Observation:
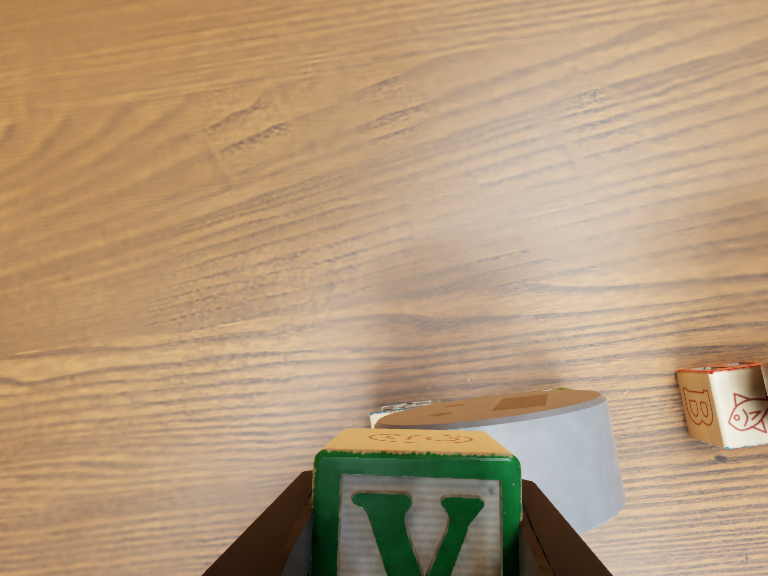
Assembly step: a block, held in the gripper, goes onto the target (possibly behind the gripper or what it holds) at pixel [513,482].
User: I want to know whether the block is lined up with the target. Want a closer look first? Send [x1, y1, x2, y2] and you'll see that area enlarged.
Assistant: [230, 126, 680, 576]
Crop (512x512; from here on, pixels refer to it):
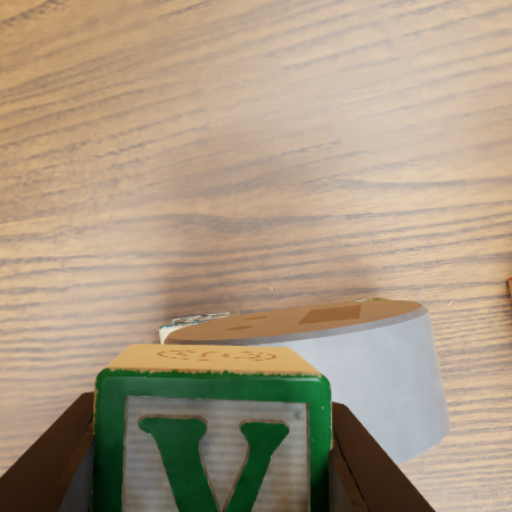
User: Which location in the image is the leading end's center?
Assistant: (209, 434)
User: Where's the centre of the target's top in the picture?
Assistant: (322, 405)
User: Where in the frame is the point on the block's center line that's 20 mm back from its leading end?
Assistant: (210, 471)
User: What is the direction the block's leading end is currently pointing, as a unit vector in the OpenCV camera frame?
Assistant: [0.05, 0.15, 0.99]
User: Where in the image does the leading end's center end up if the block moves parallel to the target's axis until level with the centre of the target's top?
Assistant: (211, 386)
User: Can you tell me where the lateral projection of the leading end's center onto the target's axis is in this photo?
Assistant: (365, 461)
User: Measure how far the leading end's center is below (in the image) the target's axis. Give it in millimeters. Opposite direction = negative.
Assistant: -3.7
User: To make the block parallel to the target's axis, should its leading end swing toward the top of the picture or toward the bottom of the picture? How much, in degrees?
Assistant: 1° up
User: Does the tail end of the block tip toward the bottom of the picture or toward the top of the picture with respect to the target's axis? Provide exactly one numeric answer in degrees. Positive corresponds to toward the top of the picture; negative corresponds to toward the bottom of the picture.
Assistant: 1
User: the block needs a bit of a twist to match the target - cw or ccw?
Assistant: ccw
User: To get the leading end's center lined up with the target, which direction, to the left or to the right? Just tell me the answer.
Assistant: Right
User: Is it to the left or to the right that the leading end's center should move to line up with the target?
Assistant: Right
